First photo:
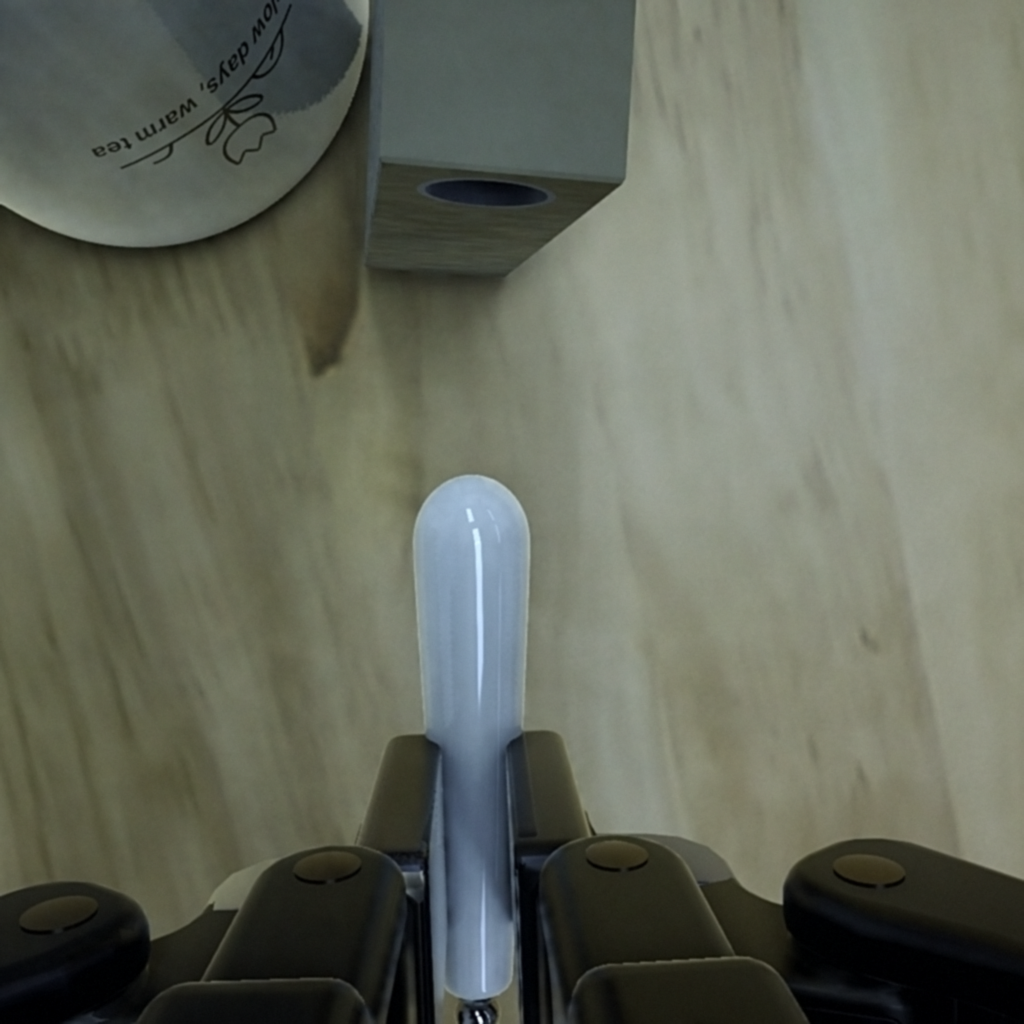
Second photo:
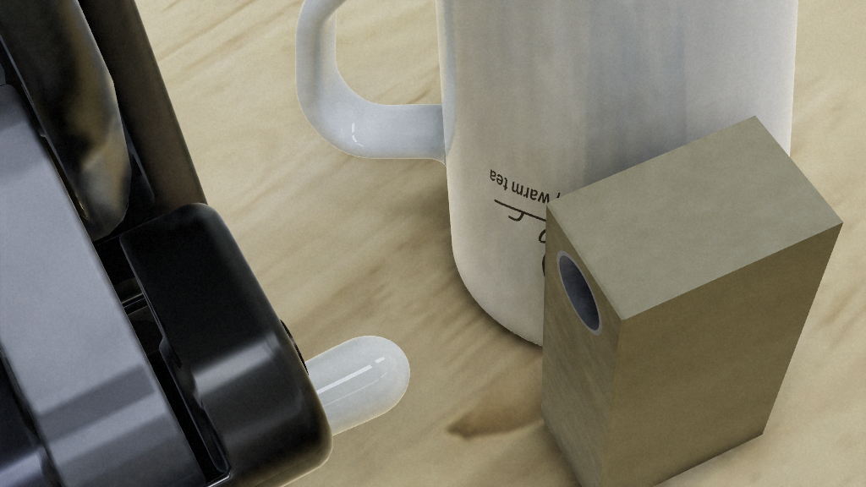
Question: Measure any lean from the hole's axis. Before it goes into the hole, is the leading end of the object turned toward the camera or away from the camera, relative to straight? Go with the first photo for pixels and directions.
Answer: away

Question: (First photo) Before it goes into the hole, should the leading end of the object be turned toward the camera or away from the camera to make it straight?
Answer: toward

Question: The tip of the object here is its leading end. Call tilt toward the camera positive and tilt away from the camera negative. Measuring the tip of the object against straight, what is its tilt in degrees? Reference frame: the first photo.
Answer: -3°

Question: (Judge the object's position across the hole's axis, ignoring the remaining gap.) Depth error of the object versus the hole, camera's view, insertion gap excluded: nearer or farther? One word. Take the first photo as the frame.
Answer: nearer

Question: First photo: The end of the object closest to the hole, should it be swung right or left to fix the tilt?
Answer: It should be swung right.
